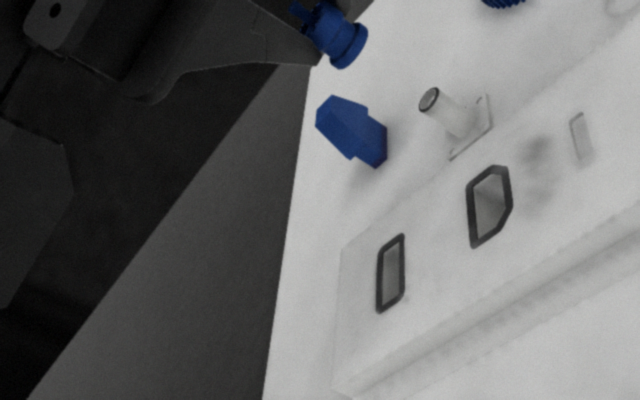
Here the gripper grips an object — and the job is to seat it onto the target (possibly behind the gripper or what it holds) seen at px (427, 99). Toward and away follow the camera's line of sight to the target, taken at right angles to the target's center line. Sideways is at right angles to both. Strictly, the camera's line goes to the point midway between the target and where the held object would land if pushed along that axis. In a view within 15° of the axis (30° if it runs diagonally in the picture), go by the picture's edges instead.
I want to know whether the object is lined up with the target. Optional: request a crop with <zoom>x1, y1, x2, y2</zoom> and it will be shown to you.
<zoom>260, 0, 490, 230</zoom>
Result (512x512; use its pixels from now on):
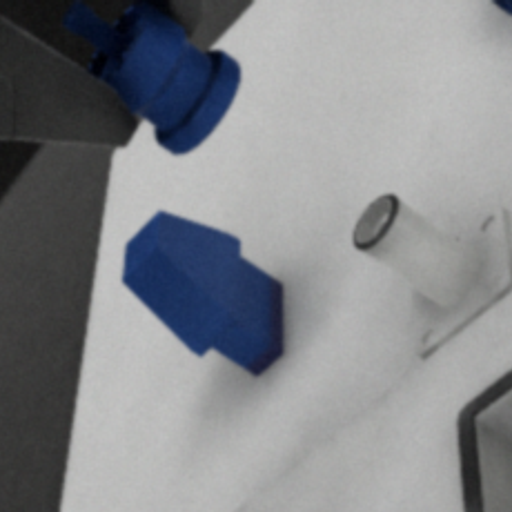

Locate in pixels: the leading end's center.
(207, 109)

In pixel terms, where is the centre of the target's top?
(373, 220)

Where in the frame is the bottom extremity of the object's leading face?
(175, 155)

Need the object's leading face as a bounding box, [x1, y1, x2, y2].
[172, 61, 243, 157]

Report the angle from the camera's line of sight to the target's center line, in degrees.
65°

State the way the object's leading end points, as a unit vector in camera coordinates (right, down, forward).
[0.79, 0.47, 0.40]

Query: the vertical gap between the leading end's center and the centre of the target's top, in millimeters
25.0 mm

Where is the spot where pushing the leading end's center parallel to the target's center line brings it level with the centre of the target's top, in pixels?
(351, 210)

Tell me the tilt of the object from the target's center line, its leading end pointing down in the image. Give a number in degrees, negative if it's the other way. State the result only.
0

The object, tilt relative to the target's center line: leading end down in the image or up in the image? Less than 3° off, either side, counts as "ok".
ok

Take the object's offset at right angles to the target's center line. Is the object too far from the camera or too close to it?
Too far from the camera, by 7.6 mm.
